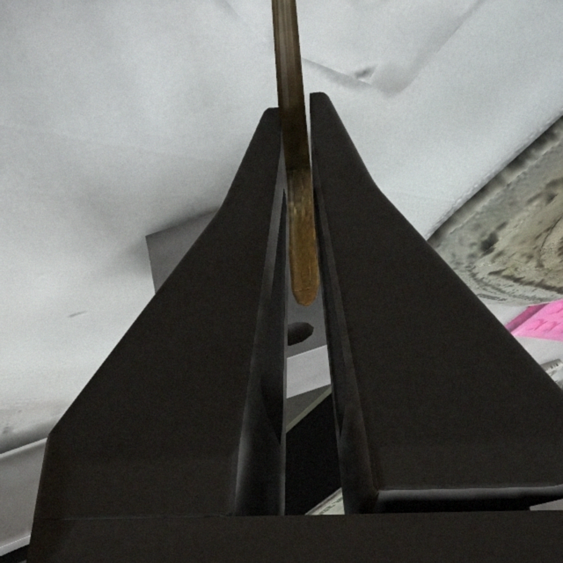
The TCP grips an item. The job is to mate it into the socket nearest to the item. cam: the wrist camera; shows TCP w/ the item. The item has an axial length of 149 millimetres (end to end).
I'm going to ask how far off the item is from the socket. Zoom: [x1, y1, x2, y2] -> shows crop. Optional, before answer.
[250, 240, 400, 390]
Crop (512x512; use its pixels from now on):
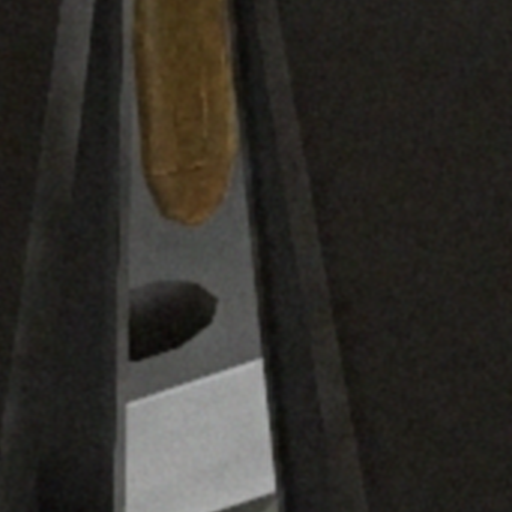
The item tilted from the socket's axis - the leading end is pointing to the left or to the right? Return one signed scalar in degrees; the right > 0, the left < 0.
-5
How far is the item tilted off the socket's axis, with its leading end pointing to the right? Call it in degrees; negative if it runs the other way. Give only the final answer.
-5
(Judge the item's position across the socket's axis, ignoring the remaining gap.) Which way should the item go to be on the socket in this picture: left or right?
left
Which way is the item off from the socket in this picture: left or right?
right
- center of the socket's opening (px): (149, 320)
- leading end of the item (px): (193, 217)
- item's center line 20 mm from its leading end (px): (184, 87)
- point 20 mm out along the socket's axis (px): (112, 214)
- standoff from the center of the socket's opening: 14.5 mm
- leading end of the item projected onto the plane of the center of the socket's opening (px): (214, 293)
